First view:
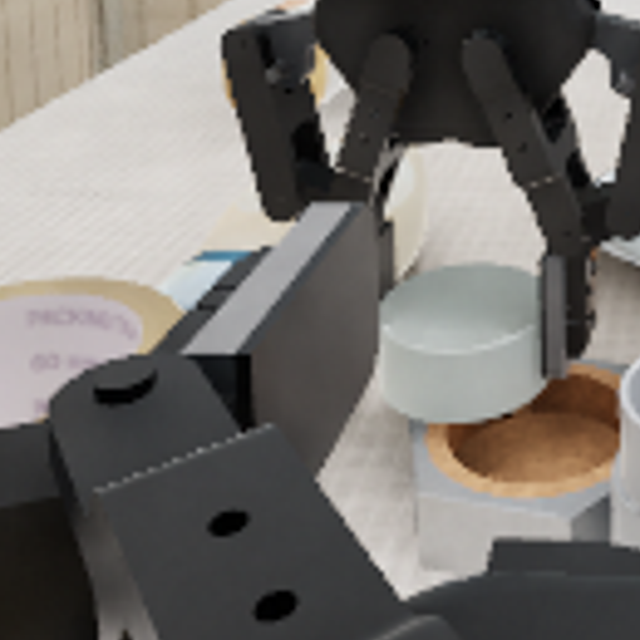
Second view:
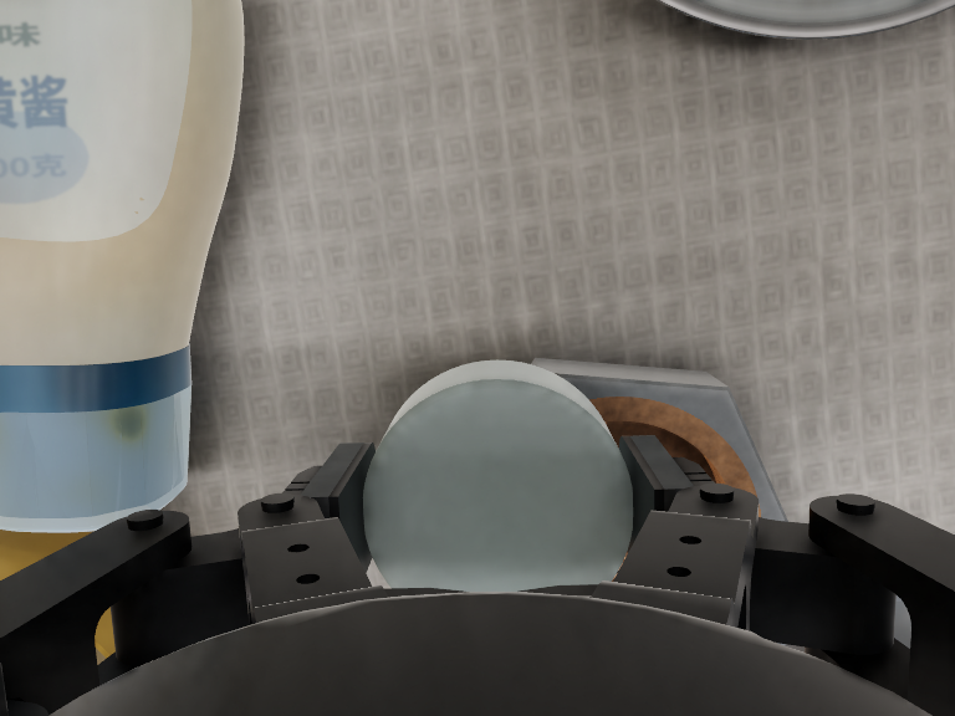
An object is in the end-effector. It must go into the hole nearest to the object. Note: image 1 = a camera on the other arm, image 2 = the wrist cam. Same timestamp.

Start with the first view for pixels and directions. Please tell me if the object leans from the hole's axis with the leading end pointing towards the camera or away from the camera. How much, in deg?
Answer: 1 deg away

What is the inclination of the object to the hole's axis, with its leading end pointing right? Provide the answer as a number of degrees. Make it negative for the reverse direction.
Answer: 0

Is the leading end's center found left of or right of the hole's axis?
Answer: left

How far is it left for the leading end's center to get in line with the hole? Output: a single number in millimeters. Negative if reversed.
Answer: -20.7

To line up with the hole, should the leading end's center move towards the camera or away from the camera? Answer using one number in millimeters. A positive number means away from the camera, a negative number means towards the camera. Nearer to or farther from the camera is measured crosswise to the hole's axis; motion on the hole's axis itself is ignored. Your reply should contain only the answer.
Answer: -22.5

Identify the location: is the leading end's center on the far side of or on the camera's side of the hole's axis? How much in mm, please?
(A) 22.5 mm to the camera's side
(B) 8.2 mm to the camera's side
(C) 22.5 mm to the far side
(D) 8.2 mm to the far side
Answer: C
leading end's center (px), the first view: (467, 371)
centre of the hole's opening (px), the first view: (540, 423)
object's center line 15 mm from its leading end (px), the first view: (465, 324)
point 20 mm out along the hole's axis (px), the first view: (538, 356)
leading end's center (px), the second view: (497, 477)
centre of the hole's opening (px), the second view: (617, 536)
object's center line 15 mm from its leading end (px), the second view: (497, 501)
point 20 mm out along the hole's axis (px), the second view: (631, 575)
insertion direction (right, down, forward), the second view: [0.03, -0.16, 0.99]
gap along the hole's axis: 4.4 mm
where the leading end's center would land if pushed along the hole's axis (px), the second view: (497, 471)
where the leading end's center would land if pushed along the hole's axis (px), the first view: (467, 385)

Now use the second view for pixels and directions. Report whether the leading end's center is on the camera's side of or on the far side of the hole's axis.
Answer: camera's side

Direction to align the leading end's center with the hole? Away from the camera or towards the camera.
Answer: away
